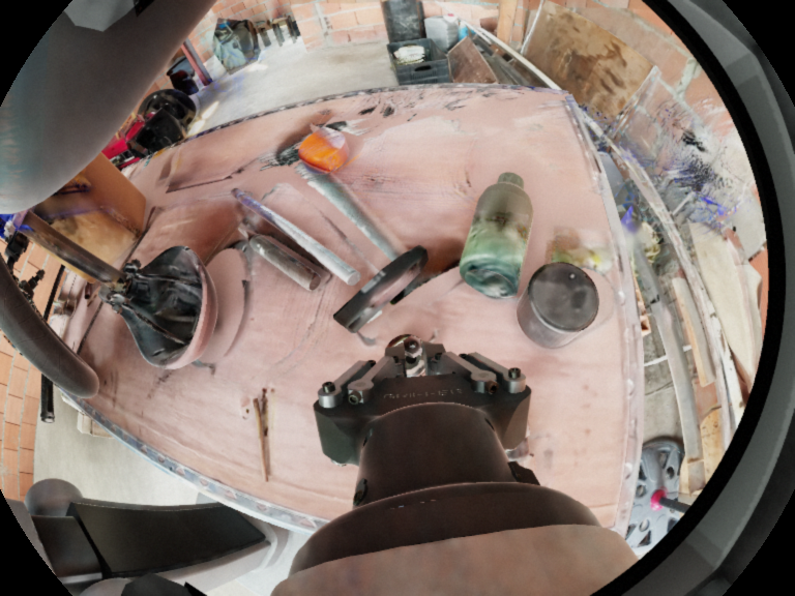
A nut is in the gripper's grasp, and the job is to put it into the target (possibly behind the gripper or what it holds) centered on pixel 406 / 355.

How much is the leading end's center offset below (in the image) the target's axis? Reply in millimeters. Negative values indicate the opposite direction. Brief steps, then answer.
Leading end at [412, 349], target at [406, 355]
Gap along the axis ≈ 17.8 mm
Pushed straight in, it lands at [414, 354]
Its miss has a component of 1.0 px toward the top of the picture
Scale that way ≈ 1.16 px/mm
Offset = 1.0 / 1.16 = 0.9 mm
So: -0.9
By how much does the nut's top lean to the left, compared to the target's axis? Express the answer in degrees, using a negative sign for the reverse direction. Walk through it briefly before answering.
Leading end at [412, 349]
10 mm back along its center line: [412, 344]
If it were straight, that would be at [411, 345]
The difference has a component of 1.3 px to the right
At about 1.33 px/mm, that's 1.3 / 1.33 = 1.0 mm
Its top leans asin(1.0 / 10) = 6° that way, so its leading end points to the left
So: -6
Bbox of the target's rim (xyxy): [391, 340, 421, 370]
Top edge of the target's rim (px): [406, 340]
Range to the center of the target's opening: 25.6 cm
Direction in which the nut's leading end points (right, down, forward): [0.04, 0.53, 0.85]
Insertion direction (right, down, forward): [0.14, 0.39, 0.91]
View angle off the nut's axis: 22°
